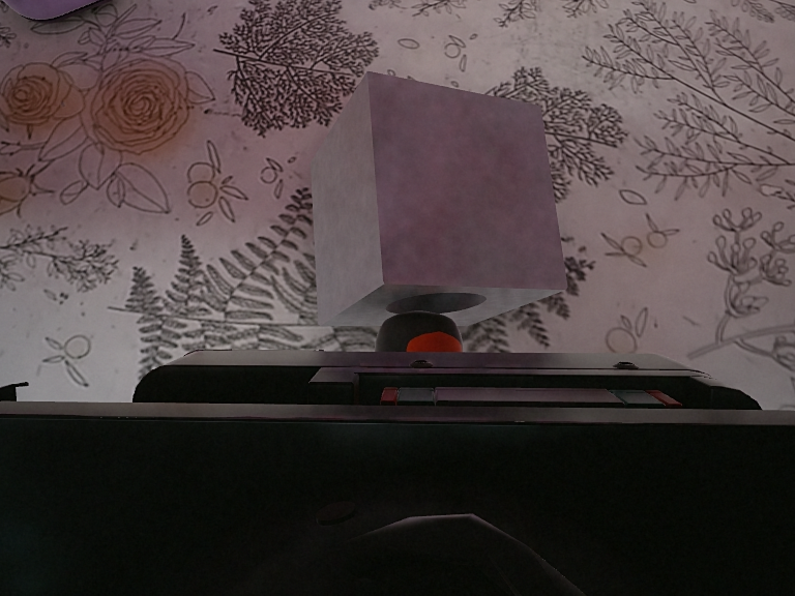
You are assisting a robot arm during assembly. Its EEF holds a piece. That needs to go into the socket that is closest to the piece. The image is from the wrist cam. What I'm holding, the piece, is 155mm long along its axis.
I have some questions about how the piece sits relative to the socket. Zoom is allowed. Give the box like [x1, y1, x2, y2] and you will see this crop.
[250, 220, 510, 480]
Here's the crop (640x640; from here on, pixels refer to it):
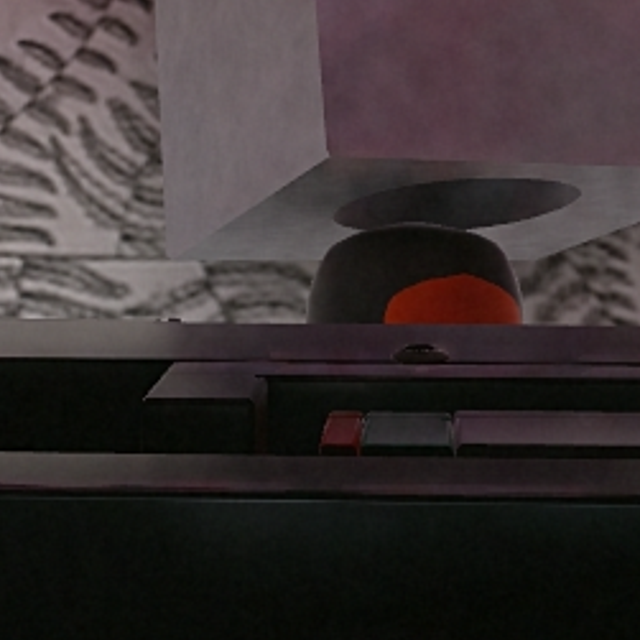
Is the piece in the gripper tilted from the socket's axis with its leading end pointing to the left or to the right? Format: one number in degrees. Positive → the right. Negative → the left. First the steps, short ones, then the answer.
Leading end at x=412, y=229
10 mm back along its center line: x=413, y=323
If it were straight, that would be at x=421, y=323
The difference has a component of 7.1 px to the left
At about 9.65 px/mm, that's 7.1 / 9.65 = 0.7 mm
Its rear end leans asin(0.7 / 10) = 4° that way, so its leading end points to the right
Final answer: 4
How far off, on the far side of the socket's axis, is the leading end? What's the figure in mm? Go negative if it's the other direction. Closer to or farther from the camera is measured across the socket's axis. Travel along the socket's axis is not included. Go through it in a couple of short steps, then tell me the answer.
Leading end at x=412, y=229, socket at x=455, y=207
Gap along the axis ≈ 2.5 mm
Pushed straight in, it lands at x=410, y=206
Its miss has a component of 5.3 px nearer to the camera
Scale that way ≈ 1.94 px/mm
Offset = 5.3 / 1.94 = 2.7 mm
Final answer: -2.7
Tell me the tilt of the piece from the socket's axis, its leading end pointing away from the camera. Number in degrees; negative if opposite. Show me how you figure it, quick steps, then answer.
If it were straight, the piece would be seen about 79° from end-on
It's seen about 77° from end-on
Its rear end leans 79 - 77 = 2° nearer to the camera, so its leading end points further from the camera
Final answer: 2
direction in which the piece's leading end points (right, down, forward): [0.00, -0.97, 0.25]
